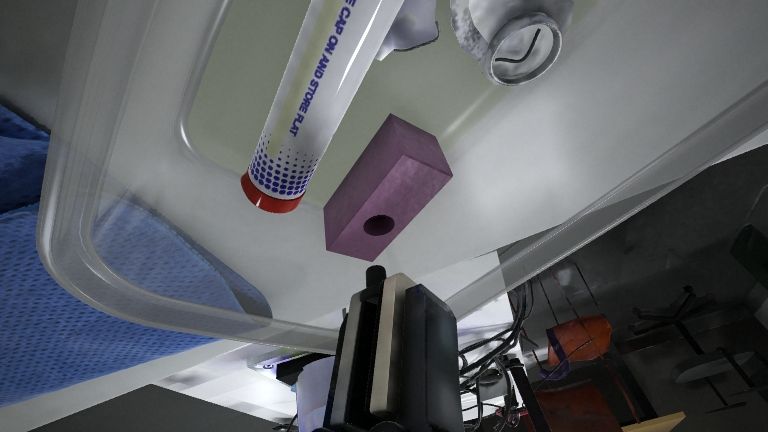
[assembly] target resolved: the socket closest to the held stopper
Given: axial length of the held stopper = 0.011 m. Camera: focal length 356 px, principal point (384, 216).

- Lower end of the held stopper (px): (375, 269)
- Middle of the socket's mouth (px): (378, 225)
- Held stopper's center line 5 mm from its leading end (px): (376, 283)
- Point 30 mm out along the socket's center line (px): (394, 302)
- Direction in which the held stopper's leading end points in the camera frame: [-0.10, -0.78, 0.61]
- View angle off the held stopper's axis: 60.3 degrees
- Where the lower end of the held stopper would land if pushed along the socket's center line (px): (366, 220)
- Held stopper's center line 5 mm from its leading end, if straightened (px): (377, 283)
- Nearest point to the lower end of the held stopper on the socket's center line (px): (388, 273)

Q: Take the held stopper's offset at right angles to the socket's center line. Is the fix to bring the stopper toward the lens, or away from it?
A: Away from the lens, 4 mm.

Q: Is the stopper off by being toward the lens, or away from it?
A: Toward the lens, 4 mm.
